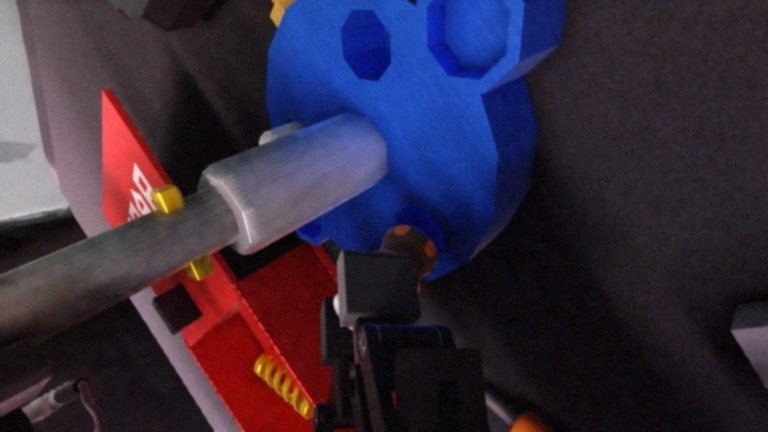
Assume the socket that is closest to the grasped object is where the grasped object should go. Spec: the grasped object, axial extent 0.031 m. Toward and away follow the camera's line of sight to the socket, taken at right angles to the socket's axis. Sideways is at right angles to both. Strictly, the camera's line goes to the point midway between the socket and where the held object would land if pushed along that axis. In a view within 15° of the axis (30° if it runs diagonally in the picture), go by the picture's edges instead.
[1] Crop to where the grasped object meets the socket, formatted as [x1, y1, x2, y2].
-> [370, 170, 500, 300]
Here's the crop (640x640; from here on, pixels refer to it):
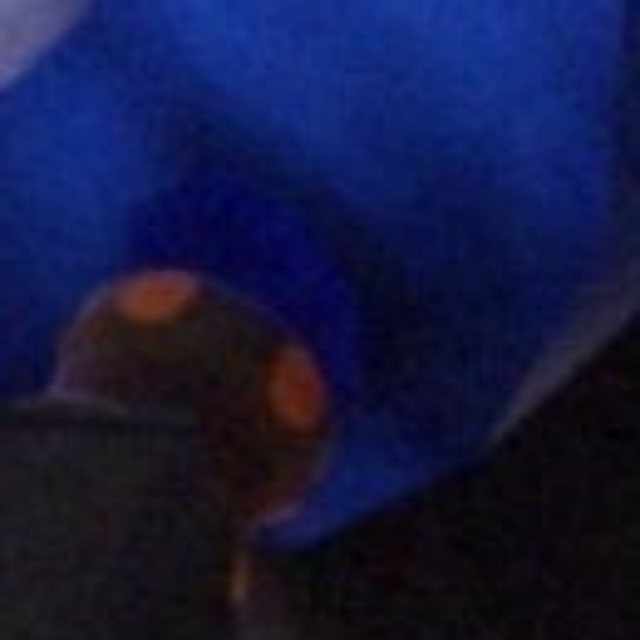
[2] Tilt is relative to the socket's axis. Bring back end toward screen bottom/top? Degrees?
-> Toward screen top, 13°
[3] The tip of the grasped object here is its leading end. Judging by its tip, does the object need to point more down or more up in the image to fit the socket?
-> down
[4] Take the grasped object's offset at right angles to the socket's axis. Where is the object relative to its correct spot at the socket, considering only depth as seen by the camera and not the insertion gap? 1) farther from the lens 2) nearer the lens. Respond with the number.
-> 2
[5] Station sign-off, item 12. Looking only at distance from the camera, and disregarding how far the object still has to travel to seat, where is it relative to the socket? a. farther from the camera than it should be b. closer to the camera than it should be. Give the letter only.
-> b
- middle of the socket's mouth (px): (239, 304)
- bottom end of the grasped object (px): (213, 373)
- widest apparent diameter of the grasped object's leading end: 284 px
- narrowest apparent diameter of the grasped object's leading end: 182 px
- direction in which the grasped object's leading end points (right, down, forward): [0.49, -0.57, 0.65]
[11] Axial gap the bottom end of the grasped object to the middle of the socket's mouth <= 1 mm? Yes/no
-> no
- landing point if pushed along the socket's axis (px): (272, 329)
